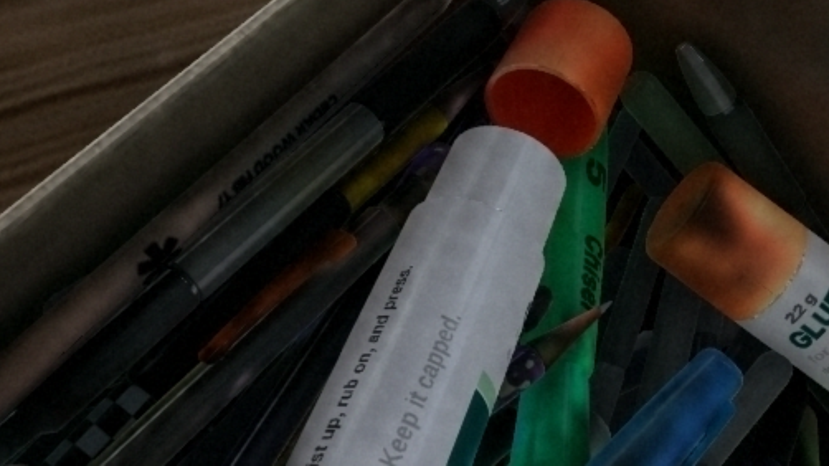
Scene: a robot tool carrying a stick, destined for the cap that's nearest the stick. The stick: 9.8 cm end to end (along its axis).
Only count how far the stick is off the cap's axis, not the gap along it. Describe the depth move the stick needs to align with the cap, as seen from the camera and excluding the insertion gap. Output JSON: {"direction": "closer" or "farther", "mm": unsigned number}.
{"direction": "farther", "mm": 5.4}
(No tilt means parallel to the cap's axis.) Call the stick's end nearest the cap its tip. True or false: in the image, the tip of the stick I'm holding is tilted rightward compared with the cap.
False
